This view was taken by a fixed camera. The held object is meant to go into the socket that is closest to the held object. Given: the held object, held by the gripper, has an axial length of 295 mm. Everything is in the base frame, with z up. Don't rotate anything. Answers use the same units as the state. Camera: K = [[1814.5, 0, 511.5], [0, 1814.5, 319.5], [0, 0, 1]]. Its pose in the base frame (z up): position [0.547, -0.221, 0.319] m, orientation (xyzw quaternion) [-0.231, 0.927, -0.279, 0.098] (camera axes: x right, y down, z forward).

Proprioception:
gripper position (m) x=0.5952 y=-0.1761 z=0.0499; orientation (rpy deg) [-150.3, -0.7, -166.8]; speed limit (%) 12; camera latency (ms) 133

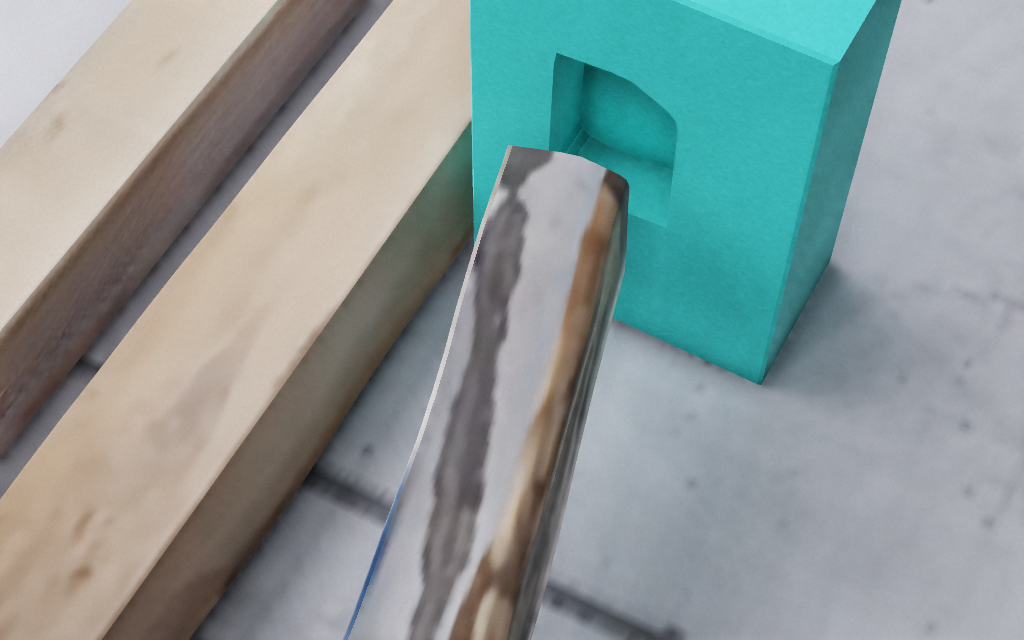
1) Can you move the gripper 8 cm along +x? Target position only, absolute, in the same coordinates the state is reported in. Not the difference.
x=0.6752 y=-0.1761 z=0.0499

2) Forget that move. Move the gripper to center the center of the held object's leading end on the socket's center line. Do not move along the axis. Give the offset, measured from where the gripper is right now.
x=-0.0006 y=0.0000 z=0.0000
